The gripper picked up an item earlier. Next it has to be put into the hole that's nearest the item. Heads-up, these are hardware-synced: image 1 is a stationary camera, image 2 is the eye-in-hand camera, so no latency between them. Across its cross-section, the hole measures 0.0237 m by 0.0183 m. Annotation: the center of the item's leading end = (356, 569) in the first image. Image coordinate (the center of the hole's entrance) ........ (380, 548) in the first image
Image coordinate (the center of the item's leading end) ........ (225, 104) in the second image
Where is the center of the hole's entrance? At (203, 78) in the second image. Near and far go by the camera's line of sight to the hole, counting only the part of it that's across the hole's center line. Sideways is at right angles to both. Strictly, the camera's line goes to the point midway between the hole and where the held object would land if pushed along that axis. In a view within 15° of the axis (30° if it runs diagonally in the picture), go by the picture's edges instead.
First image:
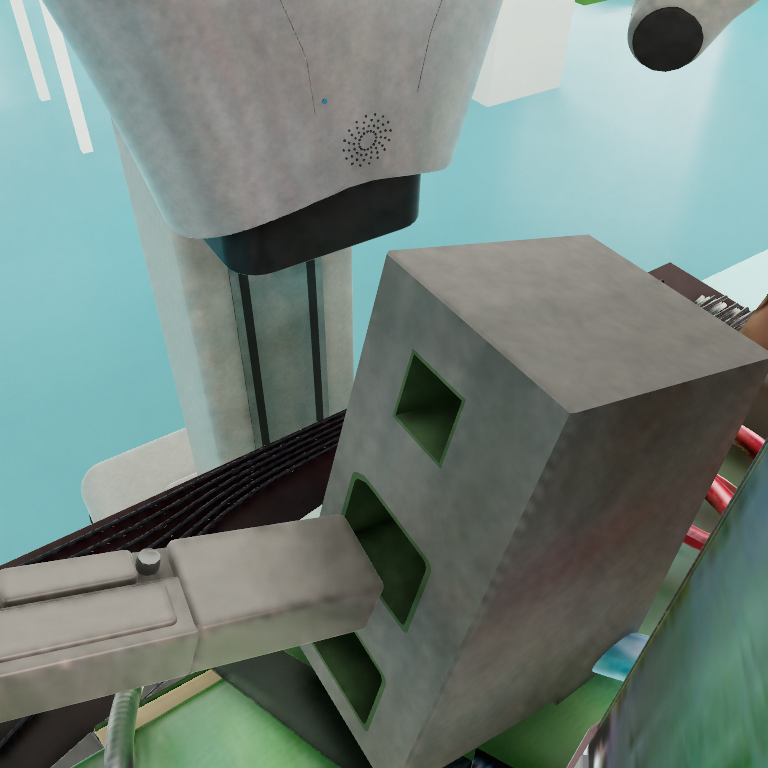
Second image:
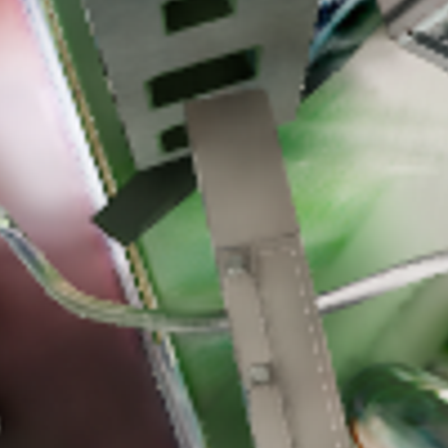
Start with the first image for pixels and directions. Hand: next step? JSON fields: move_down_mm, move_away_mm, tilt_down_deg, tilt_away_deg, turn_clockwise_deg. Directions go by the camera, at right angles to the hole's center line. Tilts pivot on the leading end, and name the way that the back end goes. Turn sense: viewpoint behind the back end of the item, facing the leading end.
{"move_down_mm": -2.1, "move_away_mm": 1.5, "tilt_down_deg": 8, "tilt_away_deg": 0, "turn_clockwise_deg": -1}
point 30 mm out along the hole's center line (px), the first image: (233, 600)
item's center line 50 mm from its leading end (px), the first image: (58, 629)
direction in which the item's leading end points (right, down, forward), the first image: [0.84, -0.04, 0.54]
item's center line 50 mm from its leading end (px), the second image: (275, 328)
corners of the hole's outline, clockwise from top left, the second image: (147, 78), (257, 44), (254, 77), (154, 109)
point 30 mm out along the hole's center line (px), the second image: (247, 207)
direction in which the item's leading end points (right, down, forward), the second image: [-0.20, -0.96, 0.21]
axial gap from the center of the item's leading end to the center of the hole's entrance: 7.1 mm
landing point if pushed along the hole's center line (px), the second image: (214, 74)
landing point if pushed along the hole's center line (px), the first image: (387, 557)
